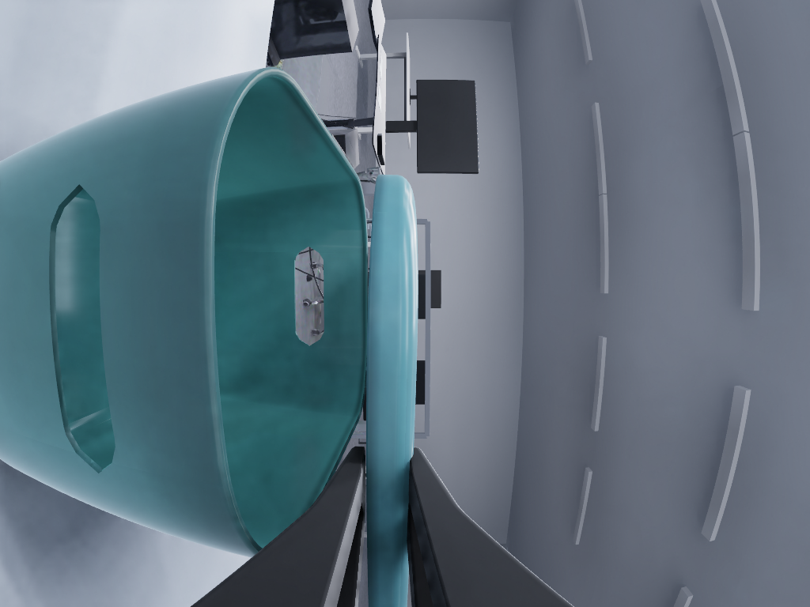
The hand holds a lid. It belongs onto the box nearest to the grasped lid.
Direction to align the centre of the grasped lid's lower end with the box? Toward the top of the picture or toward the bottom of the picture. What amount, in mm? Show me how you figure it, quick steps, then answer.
Leading end at (378, 376), box at (334, 306)
Gap along the axis ≈ 20.5 mm
Pushed straight on, it lands at (340, 375)
Its miss has a component of 69.7 px toward the bottom of the picture
Scale that way ≈ 1.93 px/mm
Offset = 69.7 / 1.93 = 36.1 mm
So: 36.1 mm up

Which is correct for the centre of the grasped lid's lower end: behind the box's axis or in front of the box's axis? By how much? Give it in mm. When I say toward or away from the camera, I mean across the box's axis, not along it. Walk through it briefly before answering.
Leading end at (378, 376), box at (334, 306)
Gap along the axis ≈ 20.5 mm
Pushed straight on, it lands at (340, 375)
Its miss has a component of 6.9 px away from the viewer
Scale that way ≈ 0.39 px/mm
Offset = 6.9 / 0.39 = 17.7 mm
So: 17.7 mm behind

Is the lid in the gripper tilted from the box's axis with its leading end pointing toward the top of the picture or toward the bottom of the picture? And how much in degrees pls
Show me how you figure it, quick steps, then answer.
Leading end at (378, 376)
10 mm back along its center line: (397, 377)
If it were straight, that would be at (396, 377)
The difference has a component of 0.2 px toward the bottom of the picture
At about 1.87 px/mm, that's 0.2 / 1.87 = 0.1 mm
Its back end leans asin(0.1 / 10) = 1° that way, so its leading end points toward the top of the picture
So: 1 deg up

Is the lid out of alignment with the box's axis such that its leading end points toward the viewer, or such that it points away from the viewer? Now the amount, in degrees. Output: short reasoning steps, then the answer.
If it were straight, the lid would be seen about 84° from end-on
It's seen about 89° from end-on
Its back end leans 89 - 84 = 5° away from the viewer, so its leading end points toward the viewer
So: 5 deg toward
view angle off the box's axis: 78 deg
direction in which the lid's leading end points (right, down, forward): [-1.00, -0.02, -0.04]
